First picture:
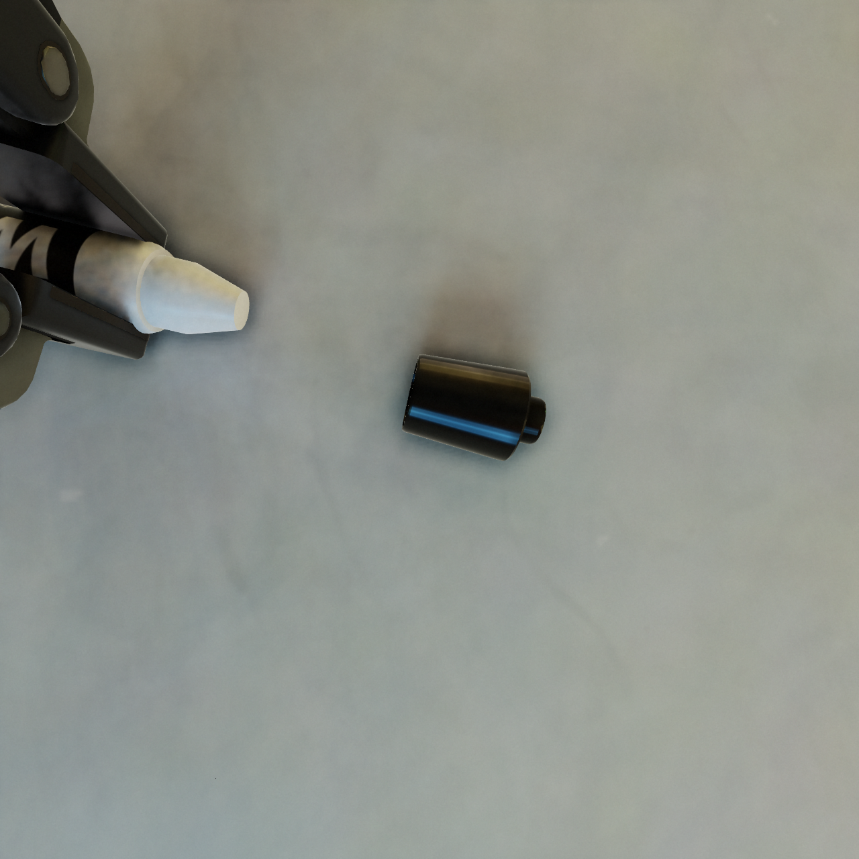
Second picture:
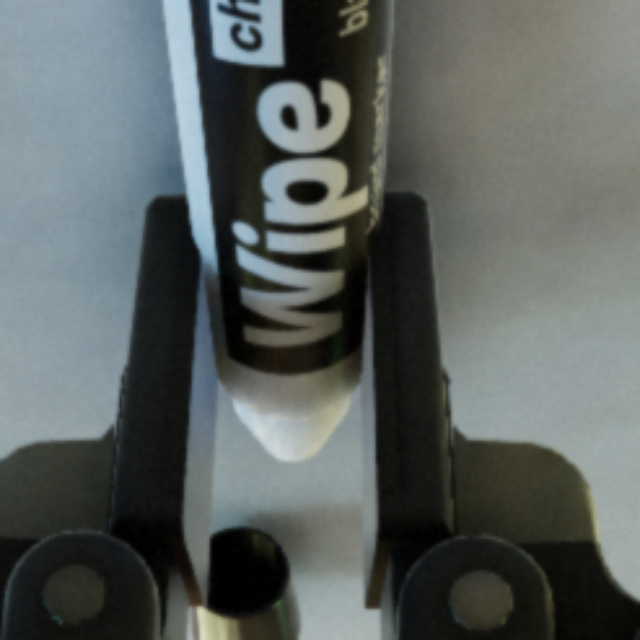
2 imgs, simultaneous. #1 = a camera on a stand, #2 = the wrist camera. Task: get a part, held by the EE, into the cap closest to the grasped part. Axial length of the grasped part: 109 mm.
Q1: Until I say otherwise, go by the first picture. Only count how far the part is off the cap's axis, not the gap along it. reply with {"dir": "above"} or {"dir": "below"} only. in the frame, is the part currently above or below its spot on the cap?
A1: {"dir": "above"}

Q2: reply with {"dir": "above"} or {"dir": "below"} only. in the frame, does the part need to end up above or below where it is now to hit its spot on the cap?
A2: {"dir": "below"}

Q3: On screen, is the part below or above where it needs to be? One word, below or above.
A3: above

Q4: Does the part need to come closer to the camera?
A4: Yes.
